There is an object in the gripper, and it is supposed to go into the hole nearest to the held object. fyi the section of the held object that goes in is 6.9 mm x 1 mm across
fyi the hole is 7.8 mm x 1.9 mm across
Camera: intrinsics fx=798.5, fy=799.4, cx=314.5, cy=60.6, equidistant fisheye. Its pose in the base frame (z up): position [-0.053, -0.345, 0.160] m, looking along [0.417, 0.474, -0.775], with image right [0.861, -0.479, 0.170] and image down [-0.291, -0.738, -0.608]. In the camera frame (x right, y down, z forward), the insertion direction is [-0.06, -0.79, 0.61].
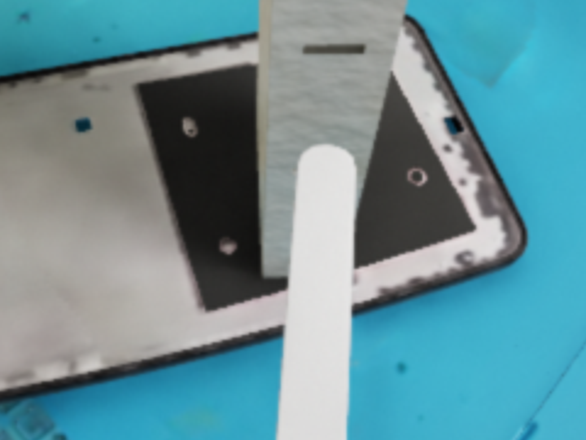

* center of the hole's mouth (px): (334, 49)
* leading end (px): (327, 146)
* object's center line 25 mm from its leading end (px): (316, 354)
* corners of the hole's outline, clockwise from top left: (303, 45), (366, 44), (364, 53), (302, 54)
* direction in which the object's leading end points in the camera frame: [0.05, -0.81, 0.58]
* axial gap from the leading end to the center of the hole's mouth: 13.1 mm
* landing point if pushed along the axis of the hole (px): (320, 58)
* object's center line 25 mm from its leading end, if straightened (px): (345, 352)
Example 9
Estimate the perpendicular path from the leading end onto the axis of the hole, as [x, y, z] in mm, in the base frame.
[1.3, -0.6, 1.9]
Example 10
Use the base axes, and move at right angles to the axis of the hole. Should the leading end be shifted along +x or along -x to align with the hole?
+x
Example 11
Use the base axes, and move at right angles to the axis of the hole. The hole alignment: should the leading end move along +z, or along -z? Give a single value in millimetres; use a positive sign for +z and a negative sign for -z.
1.9
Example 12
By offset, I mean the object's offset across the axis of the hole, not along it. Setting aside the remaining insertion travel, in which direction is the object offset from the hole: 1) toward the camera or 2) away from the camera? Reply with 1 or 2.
2
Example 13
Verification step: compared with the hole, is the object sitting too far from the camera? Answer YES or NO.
YES
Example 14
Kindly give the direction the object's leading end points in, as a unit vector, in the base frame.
[0.53, 0.85, 0.05]
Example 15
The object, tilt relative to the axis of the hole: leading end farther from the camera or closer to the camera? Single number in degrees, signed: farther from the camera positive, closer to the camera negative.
-1
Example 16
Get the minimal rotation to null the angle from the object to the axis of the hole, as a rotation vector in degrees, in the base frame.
[-3, 1, 6]
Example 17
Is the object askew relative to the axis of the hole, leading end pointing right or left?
right
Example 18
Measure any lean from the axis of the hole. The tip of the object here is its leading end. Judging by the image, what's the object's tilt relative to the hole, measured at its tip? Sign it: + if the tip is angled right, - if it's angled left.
7°
